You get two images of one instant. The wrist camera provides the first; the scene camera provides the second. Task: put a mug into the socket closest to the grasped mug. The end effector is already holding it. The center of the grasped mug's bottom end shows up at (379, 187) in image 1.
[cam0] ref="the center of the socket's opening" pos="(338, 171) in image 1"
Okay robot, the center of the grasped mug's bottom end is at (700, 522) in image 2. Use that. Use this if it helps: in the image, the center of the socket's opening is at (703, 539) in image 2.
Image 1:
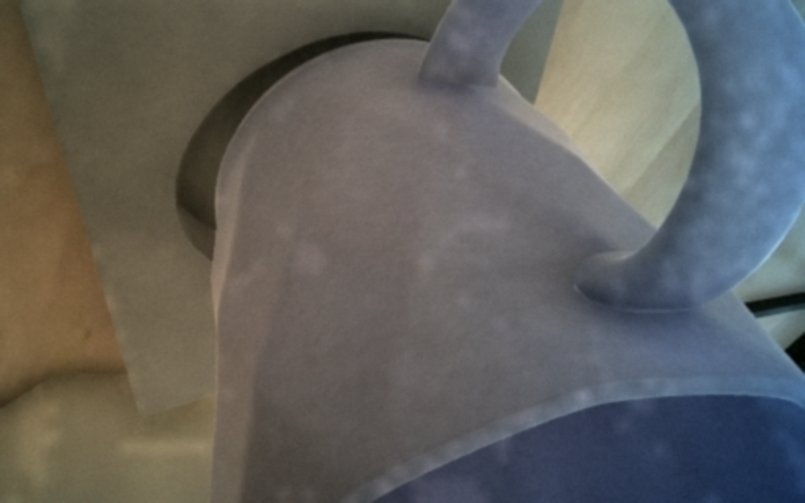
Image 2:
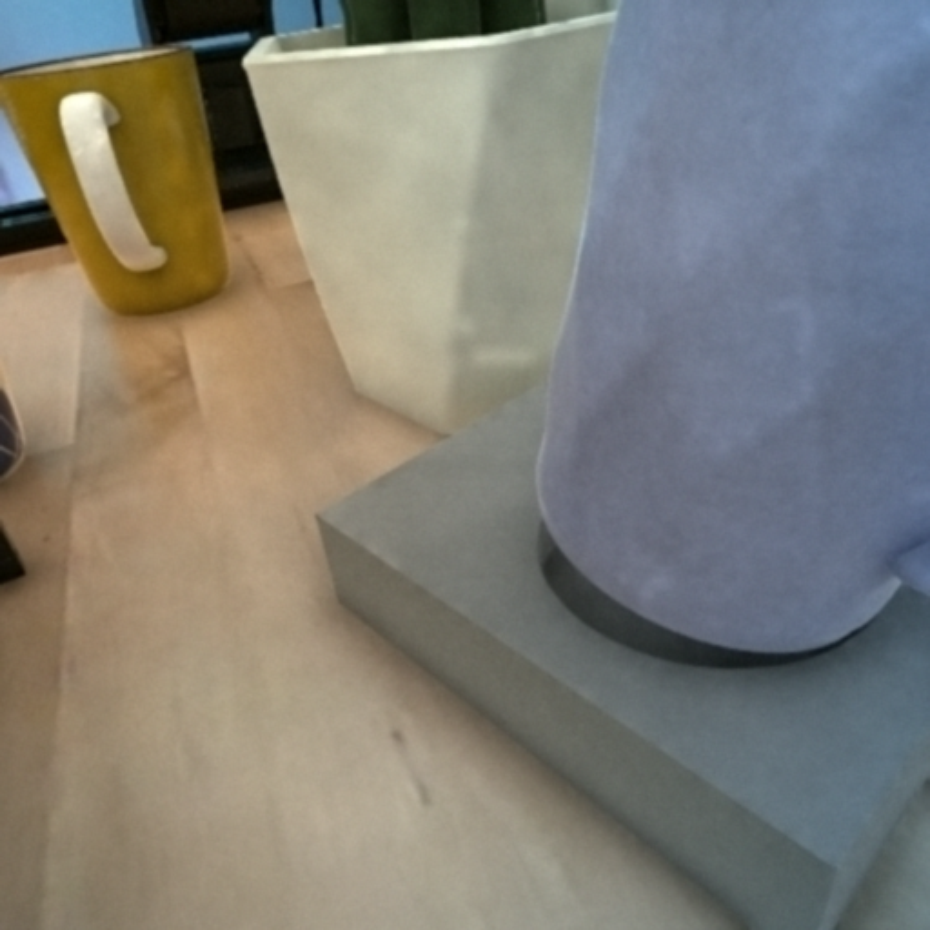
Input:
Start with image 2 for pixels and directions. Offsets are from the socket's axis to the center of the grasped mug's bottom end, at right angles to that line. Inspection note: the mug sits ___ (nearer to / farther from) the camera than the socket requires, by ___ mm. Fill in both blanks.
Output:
Nearer to, 6 mm
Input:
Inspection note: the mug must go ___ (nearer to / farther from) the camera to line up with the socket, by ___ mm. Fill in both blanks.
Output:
Farther from, 6 mm
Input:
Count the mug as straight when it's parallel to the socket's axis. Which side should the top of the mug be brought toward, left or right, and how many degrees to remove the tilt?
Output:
Left, 16°
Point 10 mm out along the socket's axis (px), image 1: (354, 201)
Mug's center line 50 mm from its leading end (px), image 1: (446, 345)
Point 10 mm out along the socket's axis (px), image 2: (706, 502)
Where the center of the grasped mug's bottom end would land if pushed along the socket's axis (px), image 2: (697, 558)
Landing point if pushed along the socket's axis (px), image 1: (363, 158)
